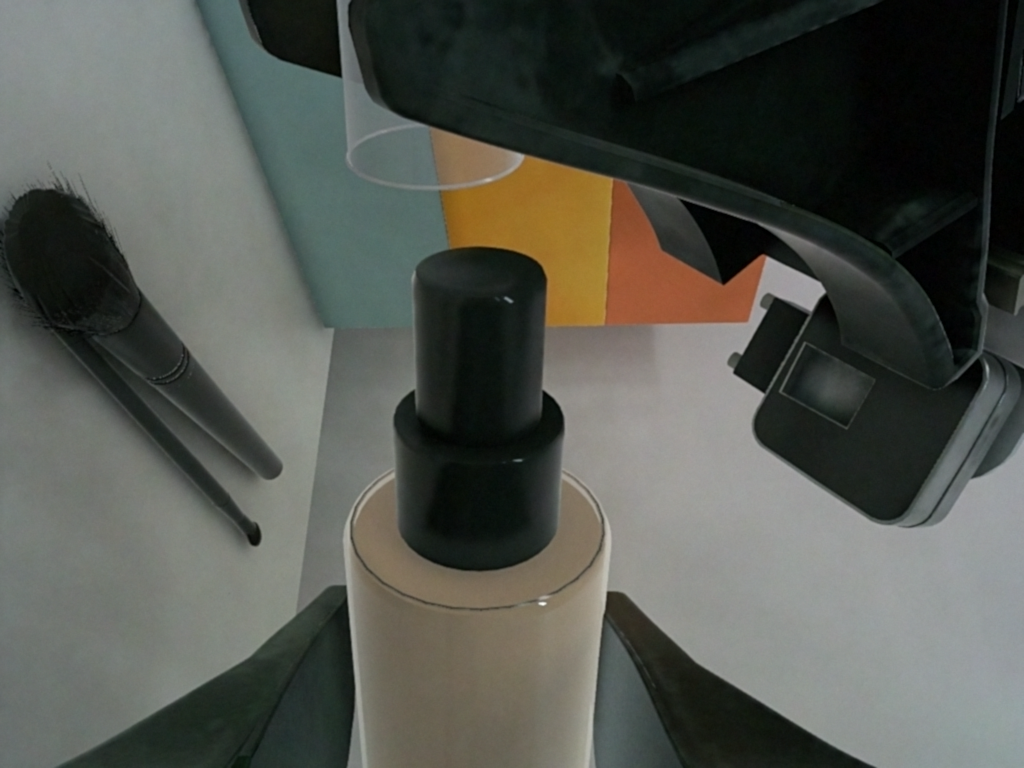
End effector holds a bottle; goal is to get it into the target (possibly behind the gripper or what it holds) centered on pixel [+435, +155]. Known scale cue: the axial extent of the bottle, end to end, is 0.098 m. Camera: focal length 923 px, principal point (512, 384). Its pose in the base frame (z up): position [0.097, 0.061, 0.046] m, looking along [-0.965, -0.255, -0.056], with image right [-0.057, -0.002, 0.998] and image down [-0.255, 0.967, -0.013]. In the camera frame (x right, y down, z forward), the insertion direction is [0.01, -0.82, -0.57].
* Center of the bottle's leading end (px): (480, 267)
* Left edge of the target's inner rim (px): (349, 156)
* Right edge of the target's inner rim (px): (520, 154)
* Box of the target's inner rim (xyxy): [350, 127, 520, 188]
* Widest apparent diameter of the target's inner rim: 170 px
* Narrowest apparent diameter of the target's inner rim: 61 px
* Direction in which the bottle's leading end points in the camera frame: [0.02, -0.86, -0.50]
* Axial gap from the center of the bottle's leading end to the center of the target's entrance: 7.9 mm
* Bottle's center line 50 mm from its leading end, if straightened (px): (484, 566)
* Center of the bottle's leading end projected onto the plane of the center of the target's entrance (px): (479, 205)

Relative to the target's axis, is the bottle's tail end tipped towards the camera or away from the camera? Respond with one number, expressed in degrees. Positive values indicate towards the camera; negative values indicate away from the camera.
4.5

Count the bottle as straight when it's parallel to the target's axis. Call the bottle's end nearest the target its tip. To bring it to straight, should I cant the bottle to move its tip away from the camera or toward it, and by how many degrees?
Tip toward the camera, 4.5°

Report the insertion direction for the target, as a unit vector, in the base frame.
[0.76, -0.65, 0.05]

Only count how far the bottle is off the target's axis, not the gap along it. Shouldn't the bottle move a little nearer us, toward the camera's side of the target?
No

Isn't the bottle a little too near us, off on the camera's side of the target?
Yes

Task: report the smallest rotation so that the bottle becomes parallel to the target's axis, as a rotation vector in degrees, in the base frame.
[0, 1, 5]
